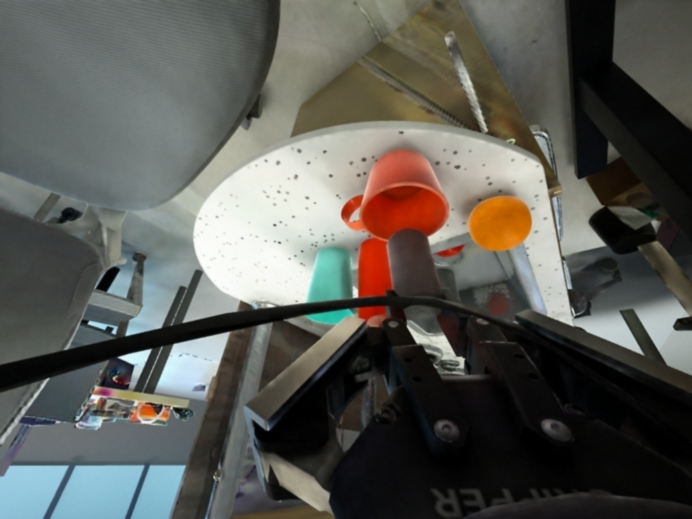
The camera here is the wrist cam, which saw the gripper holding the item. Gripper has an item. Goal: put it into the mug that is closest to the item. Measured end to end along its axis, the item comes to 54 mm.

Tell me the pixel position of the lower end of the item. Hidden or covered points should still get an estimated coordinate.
[406, 239]
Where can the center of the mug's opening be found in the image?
[403, 216]
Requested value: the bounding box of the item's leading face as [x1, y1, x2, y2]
[388, 226, 425, 251]
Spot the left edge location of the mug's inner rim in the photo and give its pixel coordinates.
[362, 220]
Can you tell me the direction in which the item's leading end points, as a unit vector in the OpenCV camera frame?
[-0.02, -0.79, 0.61]
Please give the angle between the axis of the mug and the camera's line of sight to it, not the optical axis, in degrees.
48
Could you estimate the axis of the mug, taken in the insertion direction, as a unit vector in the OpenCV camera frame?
[0.06, -0.83, 0.56]
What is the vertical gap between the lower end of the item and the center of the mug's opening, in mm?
10
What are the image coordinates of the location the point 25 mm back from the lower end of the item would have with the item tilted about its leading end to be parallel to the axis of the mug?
[408, 271]
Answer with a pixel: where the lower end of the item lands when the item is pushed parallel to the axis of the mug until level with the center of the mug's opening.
[405, 228]
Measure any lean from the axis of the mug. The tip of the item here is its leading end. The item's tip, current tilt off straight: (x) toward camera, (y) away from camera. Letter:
y
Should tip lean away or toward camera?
toward
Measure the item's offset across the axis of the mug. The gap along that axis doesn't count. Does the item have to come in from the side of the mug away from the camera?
Yes
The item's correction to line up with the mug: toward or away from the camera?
Toward
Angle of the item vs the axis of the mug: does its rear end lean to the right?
Yes
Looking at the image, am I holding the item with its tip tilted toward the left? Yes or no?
Yes
